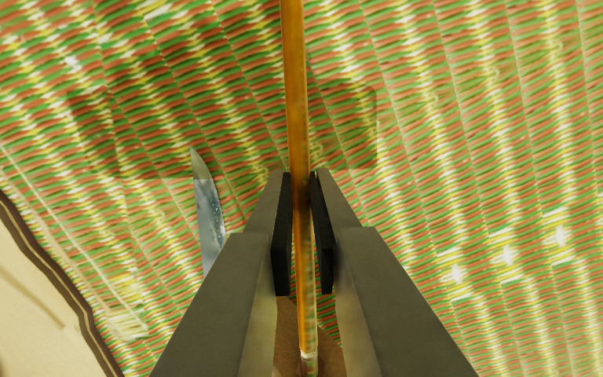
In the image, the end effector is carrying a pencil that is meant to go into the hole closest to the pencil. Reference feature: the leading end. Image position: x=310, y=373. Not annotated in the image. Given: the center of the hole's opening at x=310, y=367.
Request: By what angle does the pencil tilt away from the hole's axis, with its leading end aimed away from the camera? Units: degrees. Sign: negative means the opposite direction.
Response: -3.1
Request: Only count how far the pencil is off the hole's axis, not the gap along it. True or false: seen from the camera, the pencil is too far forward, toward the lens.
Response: True
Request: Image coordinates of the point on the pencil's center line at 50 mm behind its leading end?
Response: x=304, y=266
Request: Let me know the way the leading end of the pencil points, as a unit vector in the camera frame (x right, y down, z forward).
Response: [0.05, 0.99, 0.16]
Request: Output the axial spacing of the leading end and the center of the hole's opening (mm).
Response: 1.8 mm
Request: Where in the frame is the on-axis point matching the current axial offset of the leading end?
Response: x=310, y=363
